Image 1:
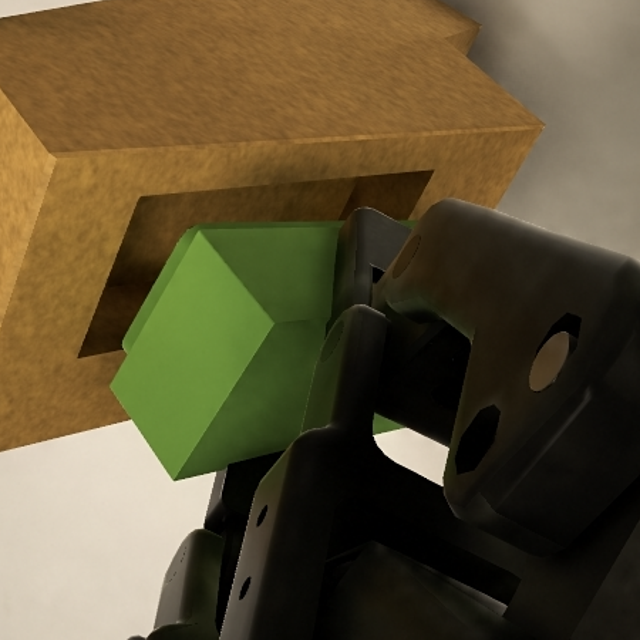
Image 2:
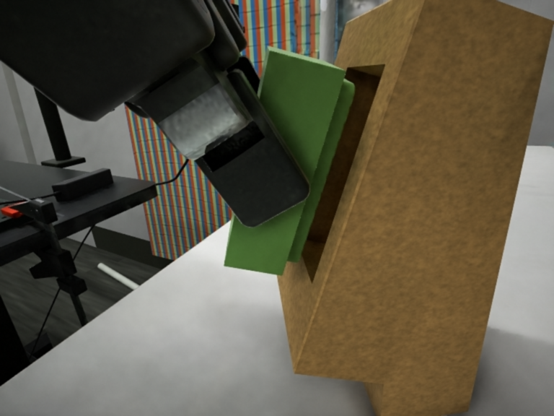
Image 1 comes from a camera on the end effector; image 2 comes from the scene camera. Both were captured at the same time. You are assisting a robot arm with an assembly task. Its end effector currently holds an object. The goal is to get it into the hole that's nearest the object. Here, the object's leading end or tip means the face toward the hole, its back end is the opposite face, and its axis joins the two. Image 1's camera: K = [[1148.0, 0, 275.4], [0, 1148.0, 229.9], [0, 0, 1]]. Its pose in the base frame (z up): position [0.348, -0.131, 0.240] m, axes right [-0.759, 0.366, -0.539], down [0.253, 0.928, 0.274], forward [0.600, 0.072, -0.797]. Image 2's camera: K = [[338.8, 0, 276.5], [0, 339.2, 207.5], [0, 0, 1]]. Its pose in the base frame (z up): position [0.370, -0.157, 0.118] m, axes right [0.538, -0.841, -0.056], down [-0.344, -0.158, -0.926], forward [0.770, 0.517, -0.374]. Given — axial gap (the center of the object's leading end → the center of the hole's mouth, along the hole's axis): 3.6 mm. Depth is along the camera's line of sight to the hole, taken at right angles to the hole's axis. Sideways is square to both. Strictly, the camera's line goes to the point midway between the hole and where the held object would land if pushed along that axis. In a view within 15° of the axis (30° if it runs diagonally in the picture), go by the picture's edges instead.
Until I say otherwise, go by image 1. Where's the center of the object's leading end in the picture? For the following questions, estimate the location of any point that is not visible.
(281, 279)

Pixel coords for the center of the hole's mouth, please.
(267, 257)

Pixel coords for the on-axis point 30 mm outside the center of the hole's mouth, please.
(374, 382)

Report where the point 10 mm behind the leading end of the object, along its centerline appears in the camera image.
(315, 320)

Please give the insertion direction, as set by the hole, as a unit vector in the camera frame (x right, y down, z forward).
[-0.56, -0.63, 0.54]

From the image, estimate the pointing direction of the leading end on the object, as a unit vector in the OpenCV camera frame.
[-0.56, -0.65, 0.51]

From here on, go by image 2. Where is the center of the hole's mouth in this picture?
(330, 171)

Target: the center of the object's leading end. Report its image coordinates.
(317, 171)

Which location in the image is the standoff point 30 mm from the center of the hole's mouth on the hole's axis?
(239, 150)

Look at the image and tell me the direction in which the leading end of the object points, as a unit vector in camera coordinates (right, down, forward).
[0.97, 0.19, 0.15]

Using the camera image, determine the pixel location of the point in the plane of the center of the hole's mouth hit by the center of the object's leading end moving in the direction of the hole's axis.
(327, 174)

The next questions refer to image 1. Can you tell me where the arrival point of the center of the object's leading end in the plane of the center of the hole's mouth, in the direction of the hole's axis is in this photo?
(269, 265)

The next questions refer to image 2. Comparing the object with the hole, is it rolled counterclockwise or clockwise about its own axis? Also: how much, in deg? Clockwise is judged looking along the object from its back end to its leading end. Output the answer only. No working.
clockwise, 7 degrees

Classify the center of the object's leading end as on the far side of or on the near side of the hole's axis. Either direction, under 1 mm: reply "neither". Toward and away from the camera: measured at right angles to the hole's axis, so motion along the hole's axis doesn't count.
far side

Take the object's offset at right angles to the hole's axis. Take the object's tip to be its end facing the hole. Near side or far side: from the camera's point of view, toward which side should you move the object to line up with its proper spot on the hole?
Near side

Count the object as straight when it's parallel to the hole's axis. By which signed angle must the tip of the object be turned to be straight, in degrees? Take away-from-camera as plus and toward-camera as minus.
+2°
